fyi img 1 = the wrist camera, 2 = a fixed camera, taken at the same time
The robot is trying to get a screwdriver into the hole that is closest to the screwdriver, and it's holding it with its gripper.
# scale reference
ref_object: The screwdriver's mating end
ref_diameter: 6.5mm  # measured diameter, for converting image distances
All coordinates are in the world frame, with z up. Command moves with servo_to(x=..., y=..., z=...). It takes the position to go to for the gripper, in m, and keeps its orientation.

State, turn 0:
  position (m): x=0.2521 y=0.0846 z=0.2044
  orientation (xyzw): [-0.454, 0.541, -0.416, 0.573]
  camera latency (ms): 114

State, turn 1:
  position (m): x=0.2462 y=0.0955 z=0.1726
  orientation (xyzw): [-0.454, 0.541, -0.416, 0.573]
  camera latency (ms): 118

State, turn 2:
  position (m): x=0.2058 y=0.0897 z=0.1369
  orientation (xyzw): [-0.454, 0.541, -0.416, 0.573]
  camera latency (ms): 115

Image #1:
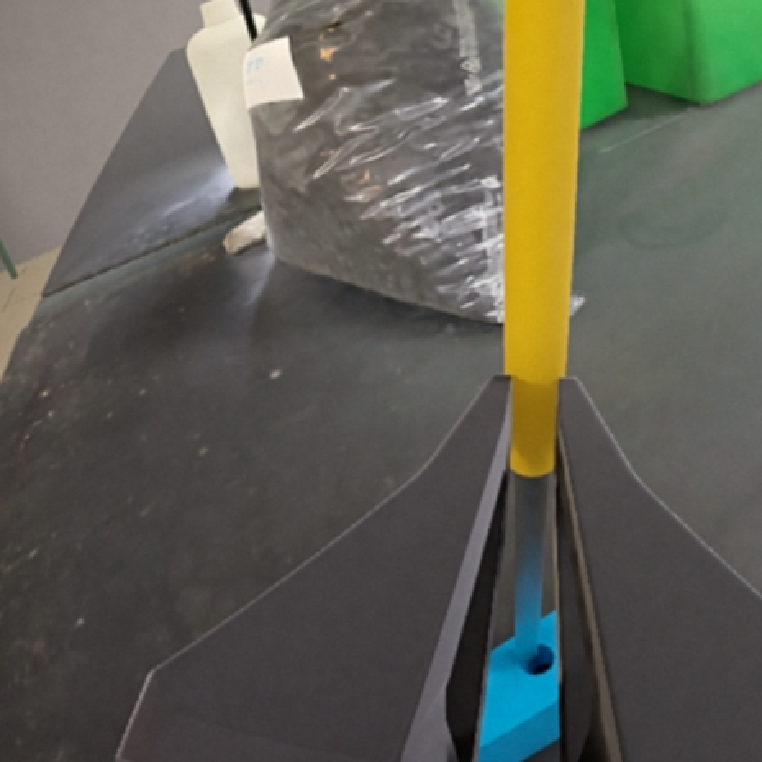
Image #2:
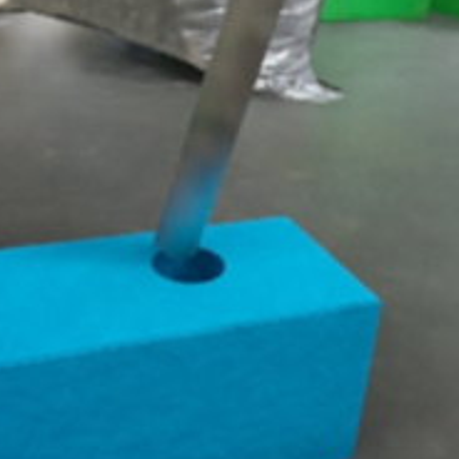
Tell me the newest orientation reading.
[-0.454, 0.541, -0.416, 0.573]

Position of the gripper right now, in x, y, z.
x=0.2058 y=0.0897 z=0.1369

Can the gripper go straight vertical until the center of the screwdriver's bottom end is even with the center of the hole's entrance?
servo_to(x=0.2058, y=0.0897, z=0.1361)
